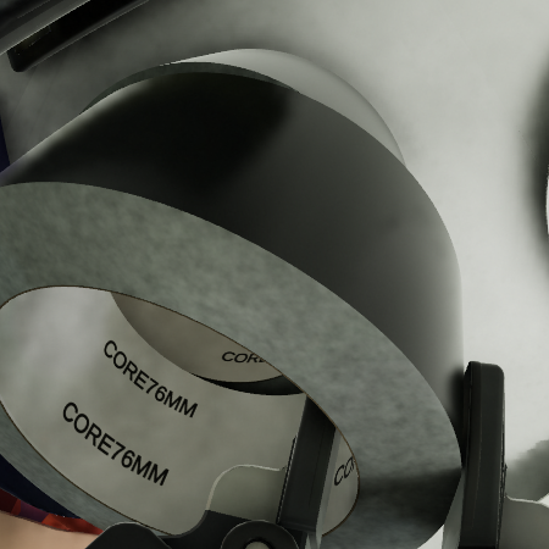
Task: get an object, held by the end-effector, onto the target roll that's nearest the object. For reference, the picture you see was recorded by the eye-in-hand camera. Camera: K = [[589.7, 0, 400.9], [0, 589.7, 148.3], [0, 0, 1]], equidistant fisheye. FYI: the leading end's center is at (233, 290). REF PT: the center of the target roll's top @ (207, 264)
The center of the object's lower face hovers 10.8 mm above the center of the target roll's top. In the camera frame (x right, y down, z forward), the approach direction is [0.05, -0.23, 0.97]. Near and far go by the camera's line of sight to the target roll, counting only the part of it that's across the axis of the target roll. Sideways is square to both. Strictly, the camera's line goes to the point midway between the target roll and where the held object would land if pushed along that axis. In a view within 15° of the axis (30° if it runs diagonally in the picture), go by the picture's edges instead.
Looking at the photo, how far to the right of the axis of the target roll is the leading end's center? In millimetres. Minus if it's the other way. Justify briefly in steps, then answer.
Leading end at (233, 290), target roll at (207, 264)
Gap along the axis ≈ 10.8 mm
Pushed straight on, it lands at (245, 272)
Its miss has a component of 35.1 px right
Scale that way ≈ 3.72 px/mm
Offset = 35.1 / 3.72 = 9.4 mm
So: 9.4

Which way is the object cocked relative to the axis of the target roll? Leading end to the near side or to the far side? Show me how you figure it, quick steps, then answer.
If it were straight, the object would be seen about 33° from end-on
It's seen about 43° from end-on
Its rear end leans 43 - 33 = 10° to the far side, so its leading end points to the near side
So: near side
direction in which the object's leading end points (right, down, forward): [0.08, -0.41, 0.91]
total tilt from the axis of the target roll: 11°
